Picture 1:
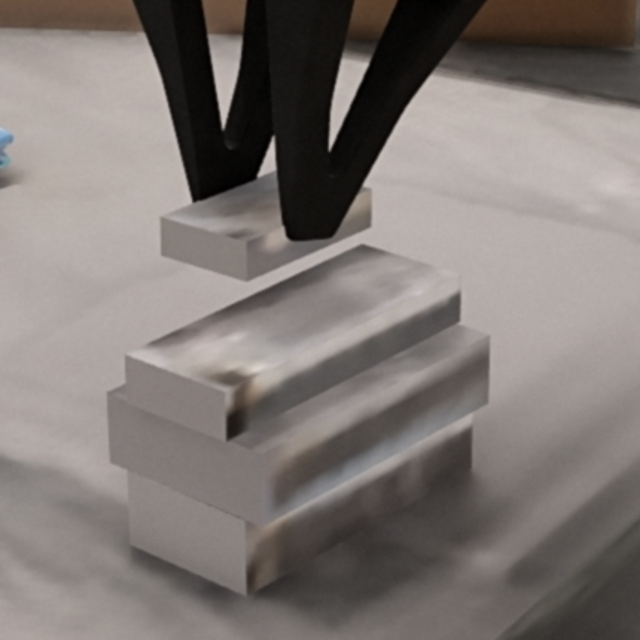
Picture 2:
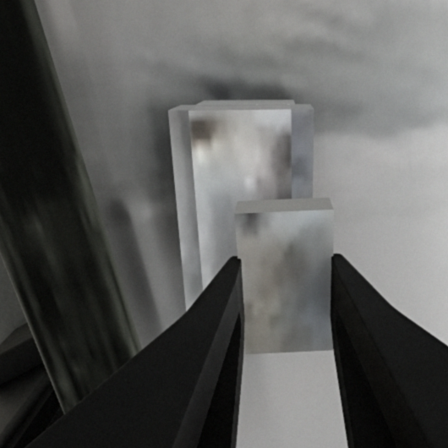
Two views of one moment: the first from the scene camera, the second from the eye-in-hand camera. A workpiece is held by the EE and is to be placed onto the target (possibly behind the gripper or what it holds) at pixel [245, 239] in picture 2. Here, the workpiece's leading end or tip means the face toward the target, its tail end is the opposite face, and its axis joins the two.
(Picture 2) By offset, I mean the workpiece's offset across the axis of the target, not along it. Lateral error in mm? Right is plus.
12.7 mm
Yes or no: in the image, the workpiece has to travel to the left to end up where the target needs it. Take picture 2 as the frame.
Yes
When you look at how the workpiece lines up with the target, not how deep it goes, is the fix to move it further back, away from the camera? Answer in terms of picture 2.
No
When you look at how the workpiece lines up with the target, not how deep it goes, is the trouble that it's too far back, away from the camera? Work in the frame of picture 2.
Yes
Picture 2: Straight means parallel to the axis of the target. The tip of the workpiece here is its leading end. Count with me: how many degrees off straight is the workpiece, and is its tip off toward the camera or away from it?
2 degrees, toward the camera.
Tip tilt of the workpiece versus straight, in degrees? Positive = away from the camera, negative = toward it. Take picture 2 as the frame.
-2°
